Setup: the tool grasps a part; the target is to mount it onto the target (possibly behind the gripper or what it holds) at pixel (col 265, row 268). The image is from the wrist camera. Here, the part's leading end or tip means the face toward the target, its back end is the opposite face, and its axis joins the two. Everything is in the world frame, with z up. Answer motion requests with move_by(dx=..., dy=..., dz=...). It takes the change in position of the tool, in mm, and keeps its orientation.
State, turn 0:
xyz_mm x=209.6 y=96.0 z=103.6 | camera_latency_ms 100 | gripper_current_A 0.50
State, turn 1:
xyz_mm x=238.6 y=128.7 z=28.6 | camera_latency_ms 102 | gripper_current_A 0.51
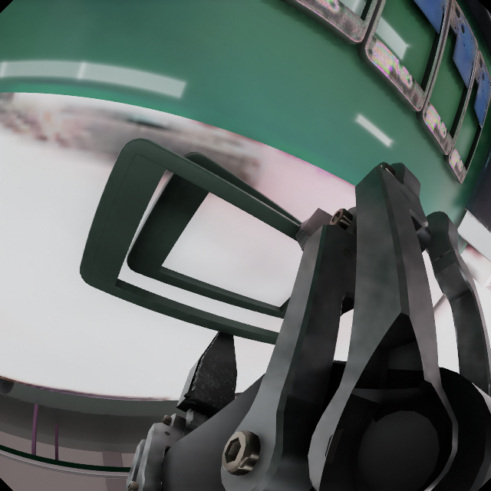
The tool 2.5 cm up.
move_by(dx=0.0, dy=0.0, dz=25.0)
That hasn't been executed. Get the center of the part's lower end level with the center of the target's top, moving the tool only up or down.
move_by(dx=0.0, dy=0.0, dz=-19.6)
